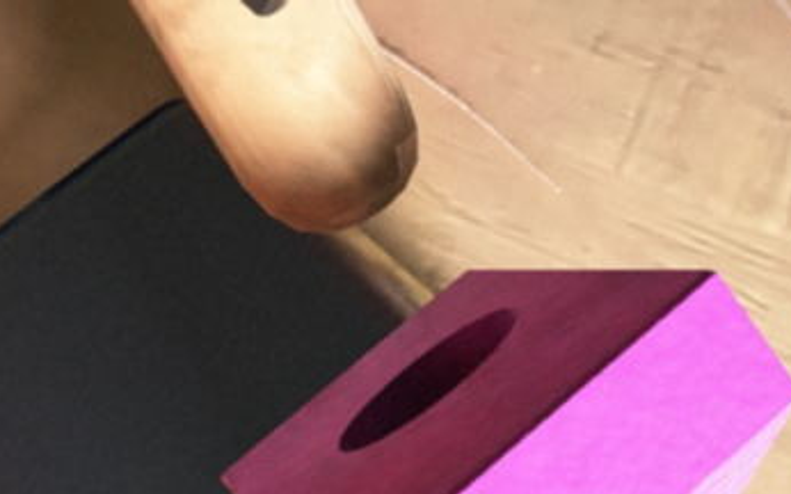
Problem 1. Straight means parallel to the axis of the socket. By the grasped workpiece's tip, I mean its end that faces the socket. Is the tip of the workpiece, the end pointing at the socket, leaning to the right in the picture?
No
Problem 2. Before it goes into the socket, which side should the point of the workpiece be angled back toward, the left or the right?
It should be angled back toward the right.
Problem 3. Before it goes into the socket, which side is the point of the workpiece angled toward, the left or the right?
It's angled toward the left.
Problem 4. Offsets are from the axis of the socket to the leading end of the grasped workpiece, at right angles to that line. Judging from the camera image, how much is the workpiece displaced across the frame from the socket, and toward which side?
7.0 mm toward the right
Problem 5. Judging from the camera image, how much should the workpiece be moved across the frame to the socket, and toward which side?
7.0 mm toward the left
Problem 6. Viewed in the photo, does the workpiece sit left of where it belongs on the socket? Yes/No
No
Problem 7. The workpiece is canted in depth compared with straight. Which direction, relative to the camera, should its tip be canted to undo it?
Toward the camera
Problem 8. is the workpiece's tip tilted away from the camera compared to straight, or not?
yes
